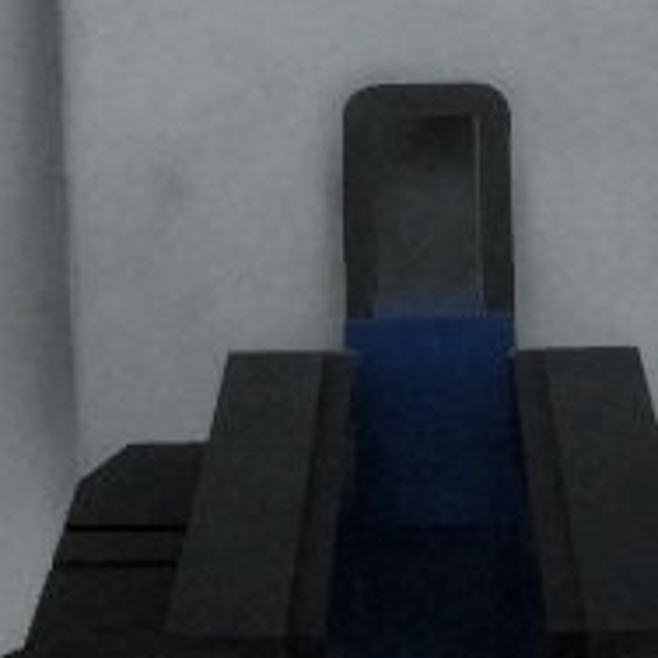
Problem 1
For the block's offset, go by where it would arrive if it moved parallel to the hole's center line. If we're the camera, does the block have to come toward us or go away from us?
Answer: toward us
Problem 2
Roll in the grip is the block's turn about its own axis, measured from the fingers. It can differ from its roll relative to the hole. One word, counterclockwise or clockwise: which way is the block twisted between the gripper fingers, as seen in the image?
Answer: counterclockwise
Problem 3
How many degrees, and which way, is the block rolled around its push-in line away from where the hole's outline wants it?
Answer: 2° counterclockwise.
